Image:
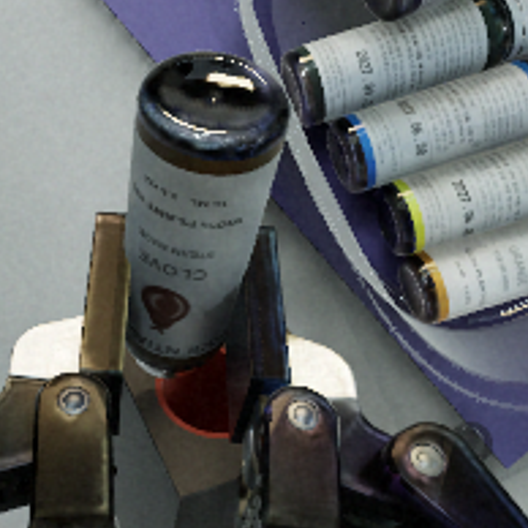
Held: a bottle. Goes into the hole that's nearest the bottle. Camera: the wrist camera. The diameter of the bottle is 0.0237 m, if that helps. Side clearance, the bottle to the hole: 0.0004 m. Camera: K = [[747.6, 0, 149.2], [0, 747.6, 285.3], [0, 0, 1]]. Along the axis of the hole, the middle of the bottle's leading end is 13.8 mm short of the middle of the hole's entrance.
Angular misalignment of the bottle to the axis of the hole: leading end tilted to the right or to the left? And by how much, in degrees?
Left, 1.5°
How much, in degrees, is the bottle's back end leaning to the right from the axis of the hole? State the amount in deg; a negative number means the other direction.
+1.5
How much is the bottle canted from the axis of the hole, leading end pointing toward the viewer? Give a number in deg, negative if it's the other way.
-7.4
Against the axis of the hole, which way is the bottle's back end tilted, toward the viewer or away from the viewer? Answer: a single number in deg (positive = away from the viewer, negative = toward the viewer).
-7.4
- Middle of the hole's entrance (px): (213, 389)
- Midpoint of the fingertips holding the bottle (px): (180, 251)
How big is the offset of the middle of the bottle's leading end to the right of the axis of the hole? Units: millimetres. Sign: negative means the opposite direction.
-11.9
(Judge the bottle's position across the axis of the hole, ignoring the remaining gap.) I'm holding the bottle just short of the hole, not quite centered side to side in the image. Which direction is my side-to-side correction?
Rightward.
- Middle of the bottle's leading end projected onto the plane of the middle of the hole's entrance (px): (162, 386)
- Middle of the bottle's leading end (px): (168, 347)
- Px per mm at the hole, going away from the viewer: 3.3
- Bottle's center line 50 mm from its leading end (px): (198, 187)
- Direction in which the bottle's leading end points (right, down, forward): [-0.08, 0.61, 0.78]
